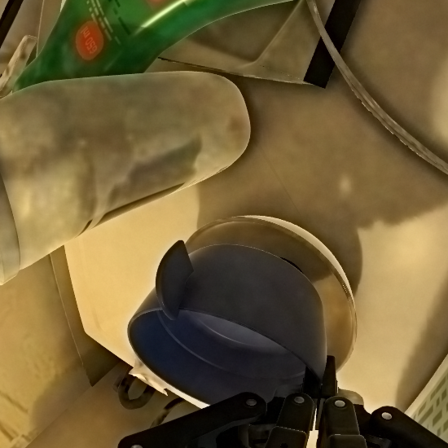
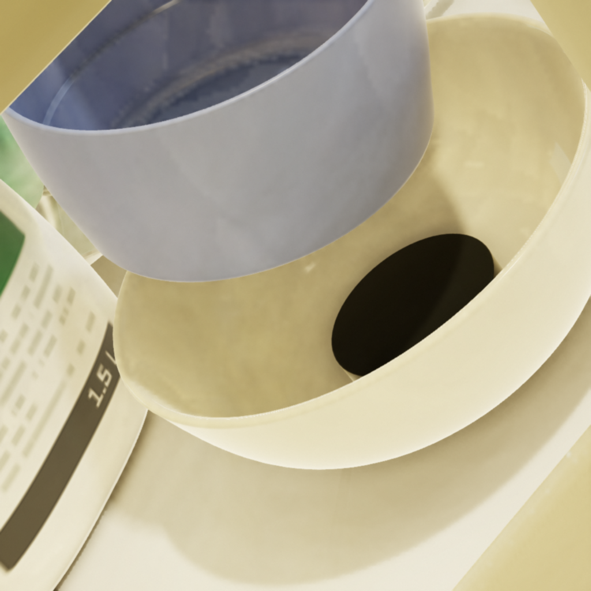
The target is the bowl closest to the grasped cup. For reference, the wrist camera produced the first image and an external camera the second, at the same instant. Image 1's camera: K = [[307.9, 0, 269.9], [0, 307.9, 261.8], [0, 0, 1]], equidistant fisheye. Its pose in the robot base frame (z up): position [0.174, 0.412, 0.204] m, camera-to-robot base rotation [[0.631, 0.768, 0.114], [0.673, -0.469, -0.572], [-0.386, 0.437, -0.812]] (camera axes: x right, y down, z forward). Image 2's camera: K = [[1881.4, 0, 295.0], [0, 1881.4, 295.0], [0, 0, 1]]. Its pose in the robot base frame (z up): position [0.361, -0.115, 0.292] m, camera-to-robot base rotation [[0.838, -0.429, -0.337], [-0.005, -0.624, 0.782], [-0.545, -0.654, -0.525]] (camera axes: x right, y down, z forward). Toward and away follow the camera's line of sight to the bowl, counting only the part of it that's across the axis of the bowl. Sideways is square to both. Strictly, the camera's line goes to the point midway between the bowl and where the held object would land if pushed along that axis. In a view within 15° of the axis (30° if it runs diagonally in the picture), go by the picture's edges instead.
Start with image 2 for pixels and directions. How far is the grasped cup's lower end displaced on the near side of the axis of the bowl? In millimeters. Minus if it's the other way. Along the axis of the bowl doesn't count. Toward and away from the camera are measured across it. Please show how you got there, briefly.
Image 2: leading end at (257, 160), bowl at (340, 208)
Image 1: leading end at (246, 303), bowl at (256, 315)
Let g be the gap along the axis, d the offset away from image 2's camera, and s the offset to the right in image 2
s ≈ -8.7 mm
In image 2 it looks 22.6 mm out along the axis: 0.86 g + 0.51 d + 0.01 s = 22.6
In image 1 it looks -2.6 mm out along the axis: 0.71 g - 0.71 d - 0.04 s = -2.6
Solving: g = 15.0 mm, d = 19.2 mm
Final answer: -19.2
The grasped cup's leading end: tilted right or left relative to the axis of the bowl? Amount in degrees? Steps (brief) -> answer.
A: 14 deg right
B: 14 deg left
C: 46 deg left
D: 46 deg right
Leading end at (257, 160)
30 mm back along its center line: (219, 66)
If it were straight, that would be at (190, 76)
The difference has a component of 29.1 px right
At about 4.06 px/mm, that's 29.1 / 4.06 = 7.2 mm
Its rear end leans asin(7.2 / 30) = 14° that way, so its leading end points left
Final answer: B
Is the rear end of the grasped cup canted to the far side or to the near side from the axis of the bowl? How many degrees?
8 deg to the near side
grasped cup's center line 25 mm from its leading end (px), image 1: (234, 335)
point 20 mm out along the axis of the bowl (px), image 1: (243, 333)
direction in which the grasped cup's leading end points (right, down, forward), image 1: [0.23, -0.64, 0.73]
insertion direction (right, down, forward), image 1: [0.39, -0.44, 0.81]
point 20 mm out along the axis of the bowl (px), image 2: (296, 153)
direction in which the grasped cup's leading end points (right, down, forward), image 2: [0.30, 0.72, 0.62]
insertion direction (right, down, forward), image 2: [0.55, 0.65, 0.53]
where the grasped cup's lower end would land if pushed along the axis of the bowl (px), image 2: (290, 200)
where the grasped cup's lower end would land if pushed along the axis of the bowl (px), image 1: (256, 290)
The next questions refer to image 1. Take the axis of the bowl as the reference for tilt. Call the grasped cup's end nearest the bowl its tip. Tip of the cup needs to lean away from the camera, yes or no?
Yes
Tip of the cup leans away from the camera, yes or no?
No
